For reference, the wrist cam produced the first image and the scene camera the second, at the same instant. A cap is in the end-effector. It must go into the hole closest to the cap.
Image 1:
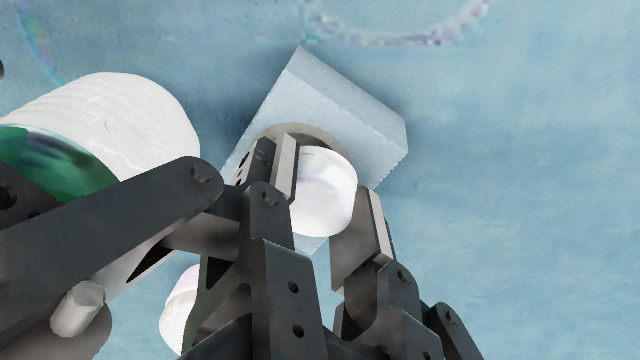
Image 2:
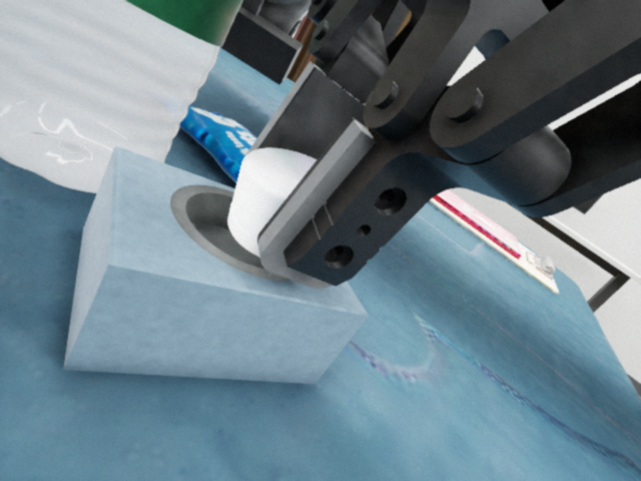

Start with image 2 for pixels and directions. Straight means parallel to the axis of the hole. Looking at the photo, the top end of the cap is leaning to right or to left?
left
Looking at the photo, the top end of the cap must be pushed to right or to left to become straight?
right
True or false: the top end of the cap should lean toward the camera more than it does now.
False
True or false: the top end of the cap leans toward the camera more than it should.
True
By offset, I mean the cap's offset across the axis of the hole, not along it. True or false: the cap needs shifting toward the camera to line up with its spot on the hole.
False
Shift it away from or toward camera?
Away
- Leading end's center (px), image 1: [318, 174]
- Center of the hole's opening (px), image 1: [298, 172]
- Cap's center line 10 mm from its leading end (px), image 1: [313, 193]
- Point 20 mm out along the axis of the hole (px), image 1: [289, 203]
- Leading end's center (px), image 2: [278, 232]
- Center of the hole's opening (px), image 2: [245, 228]
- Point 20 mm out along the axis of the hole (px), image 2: [279, 169]
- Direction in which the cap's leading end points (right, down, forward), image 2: [-0.37, 0.77, 0.52]
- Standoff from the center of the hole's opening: 5 mm
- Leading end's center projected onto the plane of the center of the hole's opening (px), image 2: [271, 245]
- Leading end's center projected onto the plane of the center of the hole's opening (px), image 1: [319, 167]
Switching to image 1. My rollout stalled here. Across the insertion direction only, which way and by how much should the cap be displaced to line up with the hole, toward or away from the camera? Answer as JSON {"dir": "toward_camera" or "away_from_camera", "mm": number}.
{"dir": "away_from_camera", "mm": 5}
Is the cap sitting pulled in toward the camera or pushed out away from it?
Pulled in toward the camera, 5 mm.
